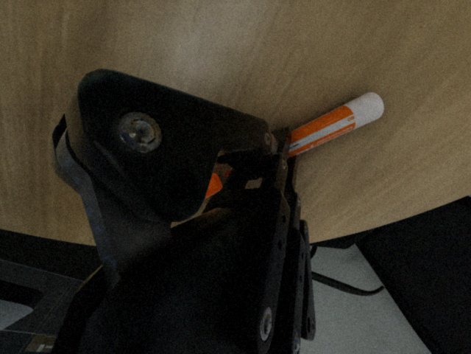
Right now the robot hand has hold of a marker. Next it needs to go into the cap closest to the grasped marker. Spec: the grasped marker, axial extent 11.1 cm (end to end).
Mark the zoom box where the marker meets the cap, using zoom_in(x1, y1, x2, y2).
zoom_in(160, 130, 260, 230)
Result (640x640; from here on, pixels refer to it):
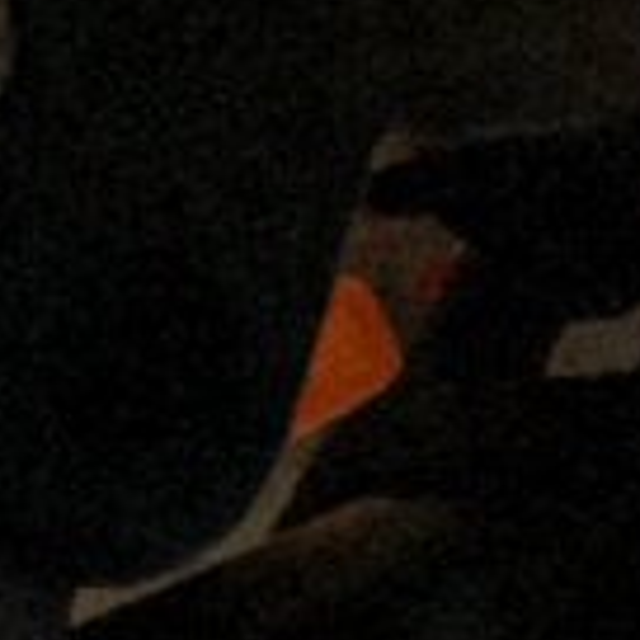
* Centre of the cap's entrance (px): (372, 327)
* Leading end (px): (422, 289)
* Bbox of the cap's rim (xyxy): [347, 282, 396, 372]
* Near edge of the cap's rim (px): (358, 334)
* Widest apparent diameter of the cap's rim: 98 px
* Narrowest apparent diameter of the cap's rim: 29 px
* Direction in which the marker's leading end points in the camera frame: [-0.89, 0.42, 0.19]
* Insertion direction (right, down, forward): [-0.89, 0.42, 0.18]
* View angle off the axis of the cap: 73°
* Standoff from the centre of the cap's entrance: 8.7 mm
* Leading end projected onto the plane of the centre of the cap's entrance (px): (362, 317)
